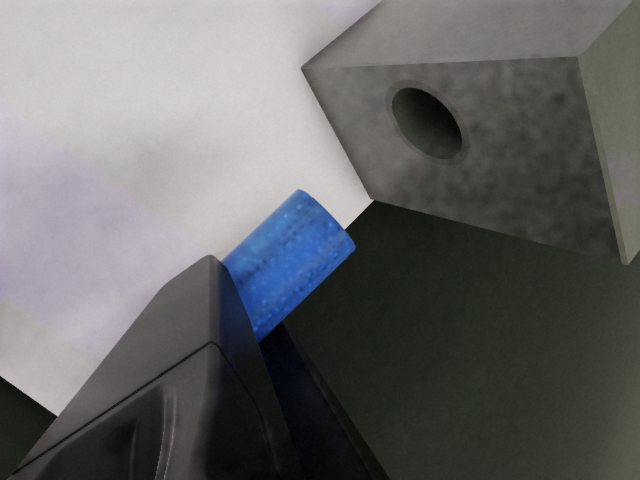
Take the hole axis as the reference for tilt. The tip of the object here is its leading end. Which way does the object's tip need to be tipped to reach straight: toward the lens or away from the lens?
Away from the lens, by 13°.
